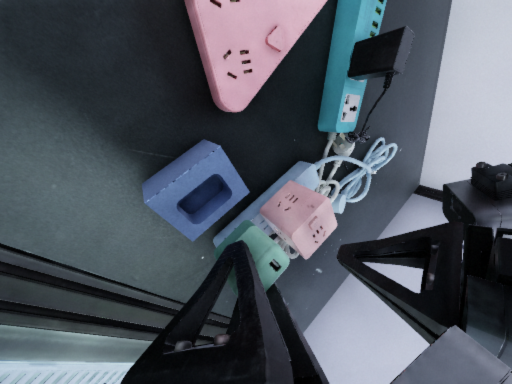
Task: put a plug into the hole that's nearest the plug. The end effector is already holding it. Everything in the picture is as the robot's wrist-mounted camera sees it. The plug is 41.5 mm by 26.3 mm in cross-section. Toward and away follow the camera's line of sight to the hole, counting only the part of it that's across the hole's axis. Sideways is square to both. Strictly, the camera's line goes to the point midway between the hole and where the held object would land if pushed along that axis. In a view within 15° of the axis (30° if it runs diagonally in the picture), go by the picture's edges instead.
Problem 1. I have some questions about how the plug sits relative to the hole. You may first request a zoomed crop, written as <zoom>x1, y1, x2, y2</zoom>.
<zoom>110, 130, 320, 340</zoom>
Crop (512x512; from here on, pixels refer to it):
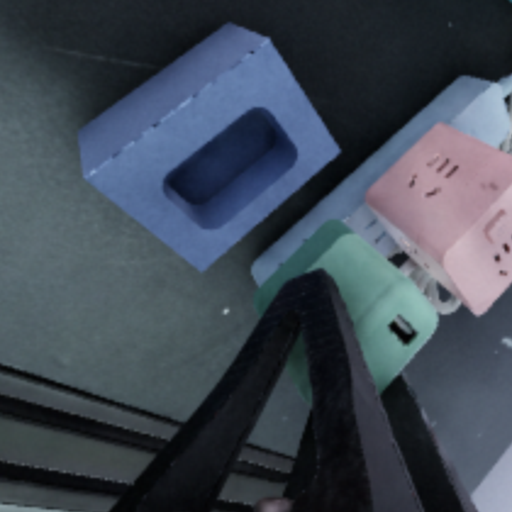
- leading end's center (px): (294, 254)
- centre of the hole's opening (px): (235, 170)
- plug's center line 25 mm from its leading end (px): (322, 288)
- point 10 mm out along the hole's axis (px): (244, 181)
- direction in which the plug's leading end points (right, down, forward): [-0.50, -0.26, 0.83]
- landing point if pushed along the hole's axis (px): (279, 235)
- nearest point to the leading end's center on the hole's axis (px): (249, 186)
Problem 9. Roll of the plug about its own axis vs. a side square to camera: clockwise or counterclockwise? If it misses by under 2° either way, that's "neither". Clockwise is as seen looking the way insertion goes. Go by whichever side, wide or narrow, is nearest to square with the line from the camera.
counterclockwise
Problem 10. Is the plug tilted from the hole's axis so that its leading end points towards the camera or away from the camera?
away
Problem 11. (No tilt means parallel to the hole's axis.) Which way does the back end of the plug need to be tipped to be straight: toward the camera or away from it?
The back end needs to be tipped away from the camera.
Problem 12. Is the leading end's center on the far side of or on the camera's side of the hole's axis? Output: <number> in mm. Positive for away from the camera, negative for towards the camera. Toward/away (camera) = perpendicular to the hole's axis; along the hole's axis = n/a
38
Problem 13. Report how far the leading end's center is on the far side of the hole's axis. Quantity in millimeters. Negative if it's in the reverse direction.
38
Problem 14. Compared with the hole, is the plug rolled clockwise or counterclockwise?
counterclockwise
